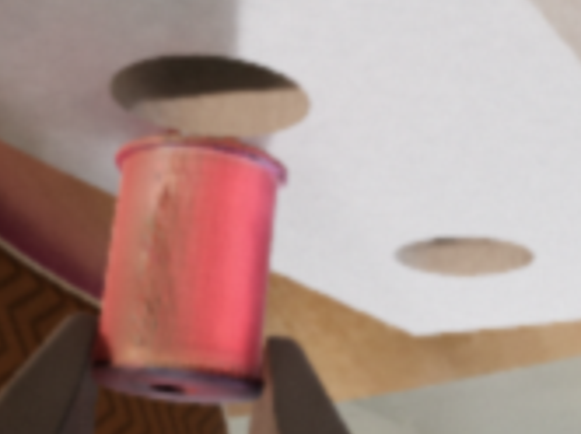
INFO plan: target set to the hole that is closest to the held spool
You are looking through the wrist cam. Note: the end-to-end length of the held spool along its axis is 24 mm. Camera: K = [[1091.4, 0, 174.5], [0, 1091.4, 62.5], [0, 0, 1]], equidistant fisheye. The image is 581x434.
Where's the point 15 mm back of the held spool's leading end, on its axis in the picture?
(185, 302)
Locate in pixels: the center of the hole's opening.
(209, 99)
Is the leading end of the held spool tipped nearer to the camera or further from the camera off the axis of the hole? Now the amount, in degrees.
Nearer, 1°
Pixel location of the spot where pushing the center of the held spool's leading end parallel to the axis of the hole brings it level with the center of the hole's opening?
(206, 128)
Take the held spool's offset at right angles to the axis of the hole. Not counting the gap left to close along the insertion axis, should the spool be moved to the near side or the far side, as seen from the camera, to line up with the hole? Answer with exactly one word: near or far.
near
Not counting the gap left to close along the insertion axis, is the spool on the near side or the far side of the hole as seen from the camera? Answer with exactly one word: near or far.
far
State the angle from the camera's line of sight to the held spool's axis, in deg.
70°
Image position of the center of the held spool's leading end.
(202, 162)
